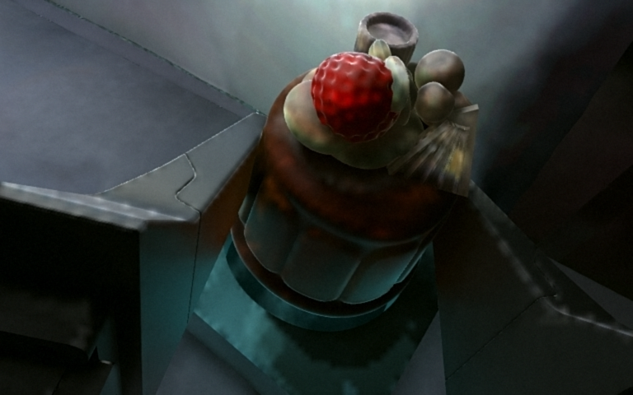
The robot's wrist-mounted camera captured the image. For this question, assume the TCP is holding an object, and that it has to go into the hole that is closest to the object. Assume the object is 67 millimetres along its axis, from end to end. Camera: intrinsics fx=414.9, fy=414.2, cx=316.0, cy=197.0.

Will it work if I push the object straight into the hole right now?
No. Swing the object's tail end 4° left, pivoting on its lower end. Move the object 0.8 mm left. Then guide it straight in.
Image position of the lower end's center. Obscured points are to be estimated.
(329, 223)
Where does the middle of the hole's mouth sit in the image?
(322, 236)
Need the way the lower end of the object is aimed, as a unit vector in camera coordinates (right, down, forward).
[-0.24, 0.55, 0.80]
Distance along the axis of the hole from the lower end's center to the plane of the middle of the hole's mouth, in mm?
8.0 mm
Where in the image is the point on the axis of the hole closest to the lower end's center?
(326, 224)
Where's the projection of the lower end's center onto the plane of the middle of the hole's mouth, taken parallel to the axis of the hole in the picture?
(324, 236)
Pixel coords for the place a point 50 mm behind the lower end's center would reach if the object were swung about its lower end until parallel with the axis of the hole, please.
(371, 111)
